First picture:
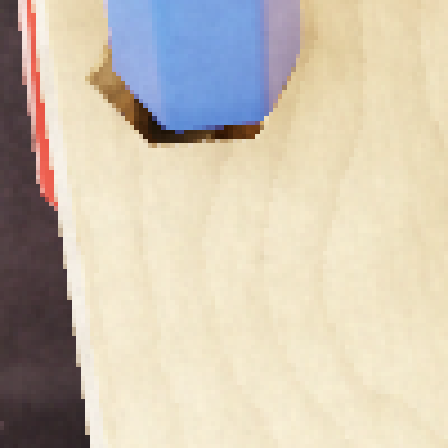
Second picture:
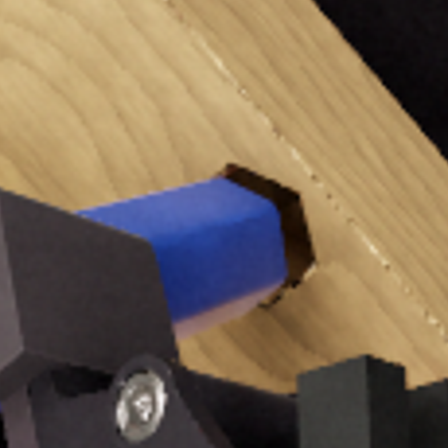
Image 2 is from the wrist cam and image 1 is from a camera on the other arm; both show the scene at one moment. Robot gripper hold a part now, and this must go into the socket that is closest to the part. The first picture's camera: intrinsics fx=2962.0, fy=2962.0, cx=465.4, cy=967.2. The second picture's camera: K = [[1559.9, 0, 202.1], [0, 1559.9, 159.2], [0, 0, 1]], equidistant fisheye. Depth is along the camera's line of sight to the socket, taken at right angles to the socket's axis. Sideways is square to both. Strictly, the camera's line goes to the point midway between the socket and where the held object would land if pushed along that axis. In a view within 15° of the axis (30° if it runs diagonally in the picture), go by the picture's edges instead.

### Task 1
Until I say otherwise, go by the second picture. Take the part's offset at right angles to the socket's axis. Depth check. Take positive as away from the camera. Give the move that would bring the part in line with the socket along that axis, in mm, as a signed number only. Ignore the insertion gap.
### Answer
-1.5
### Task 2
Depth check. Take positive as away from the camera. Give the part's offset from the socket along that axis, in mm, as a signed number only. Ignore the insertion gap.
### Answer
+1.5
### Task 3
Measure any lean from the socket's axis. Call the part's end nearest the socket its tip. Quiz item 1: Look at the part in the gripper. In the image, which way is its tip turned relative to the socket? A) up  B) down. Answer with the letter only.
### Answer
B
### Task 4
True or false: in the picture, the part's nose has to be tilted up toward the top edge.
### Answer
True
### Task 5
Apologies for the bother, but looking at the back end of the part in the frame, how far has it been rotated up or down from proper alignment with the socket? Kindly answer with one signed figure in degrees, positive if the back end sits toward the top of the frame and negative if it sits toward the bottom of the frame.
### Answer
+11°
